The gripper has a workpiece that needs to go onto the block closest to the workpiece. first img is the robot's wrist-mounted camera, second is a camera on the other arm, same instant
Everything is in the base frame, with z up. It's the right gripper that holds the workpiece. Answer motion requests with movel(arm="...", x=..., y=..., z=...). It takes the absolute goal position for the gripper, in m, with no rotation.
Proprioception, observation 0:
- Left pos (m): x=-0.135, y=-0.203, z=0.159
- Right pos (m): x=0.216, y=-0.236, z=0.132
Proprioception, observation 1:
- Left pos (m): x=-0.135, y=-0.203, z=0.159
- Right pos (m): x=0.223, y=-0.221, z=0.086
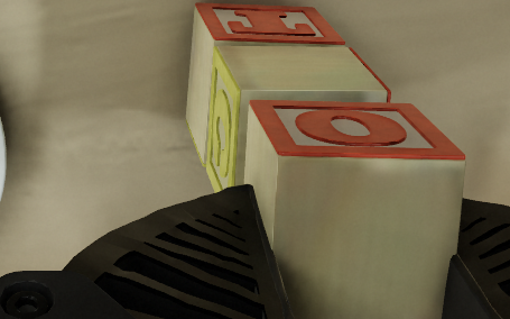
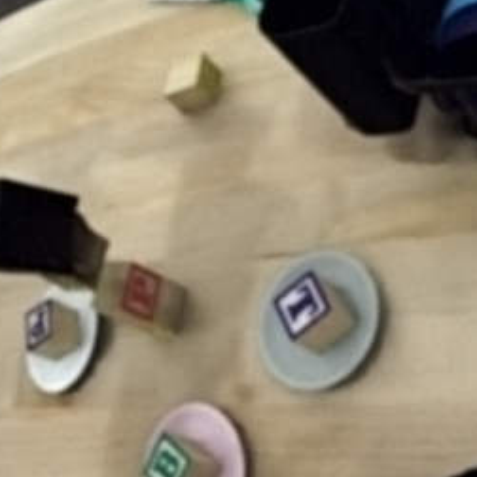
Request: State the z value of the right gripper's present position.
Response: 0.086
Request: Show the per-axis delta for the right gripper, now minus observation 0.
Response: x=0.007, y=0.015, z=-0.046
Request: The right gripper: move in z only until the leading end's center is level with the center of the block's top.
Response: movel(arm="right", x=0.223, y=-0.221, z=0.067)
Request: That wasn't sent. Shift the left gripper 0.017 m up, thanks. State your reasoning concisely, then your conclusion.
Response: Now at x=-0.135, y=-0.203, z=0.159
Move by x=0.000, y=0.000, z=0.017
x: -0.135 + 0.000 = -0.135
y: -0.203 + 0.000 = -0.203
z: 0.159 + 0.017 = 0.176
So: movel(arm="left", x=-0.135, y=-0.203, z=0.176)
